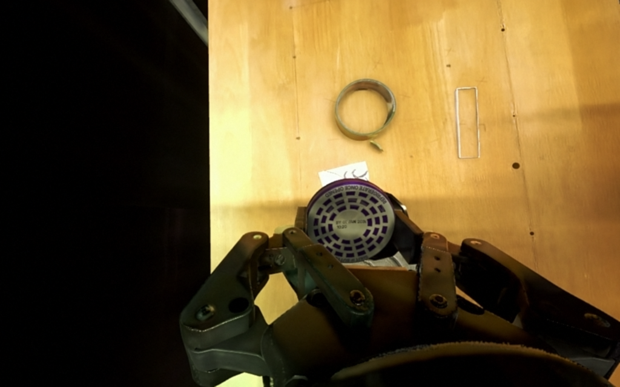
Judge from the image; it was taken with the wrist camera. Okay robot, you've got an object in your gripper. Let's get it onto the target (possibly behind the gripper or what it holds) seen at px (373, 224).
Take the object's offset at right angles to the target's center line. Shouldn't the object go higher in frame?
No
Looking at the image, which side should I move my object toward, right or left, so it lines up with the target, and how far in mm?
Right, 22.0 mm
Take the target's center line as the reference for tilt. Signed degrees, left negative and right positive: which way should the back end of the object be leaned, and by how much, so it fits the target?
-7°
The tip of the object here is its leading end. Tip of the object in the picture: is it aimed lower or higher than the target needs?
higher
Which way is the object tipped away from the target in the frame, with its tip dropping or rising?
rising
